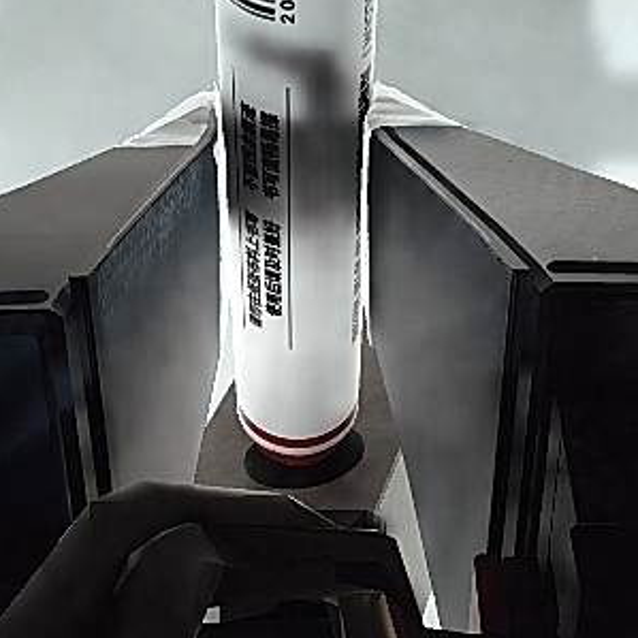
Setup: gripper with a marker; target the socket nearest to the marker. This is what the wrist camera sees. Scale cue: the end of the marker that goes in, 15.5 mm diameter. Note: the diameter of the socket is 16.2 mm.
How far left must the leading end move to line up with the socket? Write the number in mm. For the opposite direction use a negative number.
0
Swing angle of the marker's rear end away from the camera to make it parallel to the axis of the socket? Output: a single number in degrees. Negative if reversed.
+28.5
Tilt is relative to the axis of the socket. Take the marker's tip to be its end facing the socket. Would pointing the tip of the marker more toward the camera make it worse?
No
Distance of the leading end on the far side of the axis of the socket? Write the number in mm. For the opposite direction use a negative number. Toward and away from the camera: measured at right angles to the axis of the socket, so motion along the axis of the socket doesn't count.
0
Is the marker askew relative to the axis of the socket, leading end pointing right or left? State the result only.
left
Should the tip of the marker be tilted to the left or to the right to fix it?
The tip should be tilted to the right.
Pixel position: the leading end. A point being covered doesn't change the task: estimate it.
(297, 428)
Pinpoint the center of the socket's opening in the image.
(303, 454)
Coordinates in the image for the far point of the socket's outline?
(297, 422)
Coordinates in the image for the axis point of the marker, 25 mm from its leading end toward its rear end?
(296, 321)
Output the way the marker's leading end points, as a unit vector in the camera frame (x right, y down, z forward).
[0.03, 0.54, 0.84]
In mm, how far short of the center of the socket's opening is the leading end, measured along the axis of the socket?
4 mm
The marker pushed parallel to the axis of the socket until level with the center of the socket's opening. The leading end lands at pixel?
(302, 454)
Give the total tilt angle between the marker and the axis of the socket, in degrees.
28.9
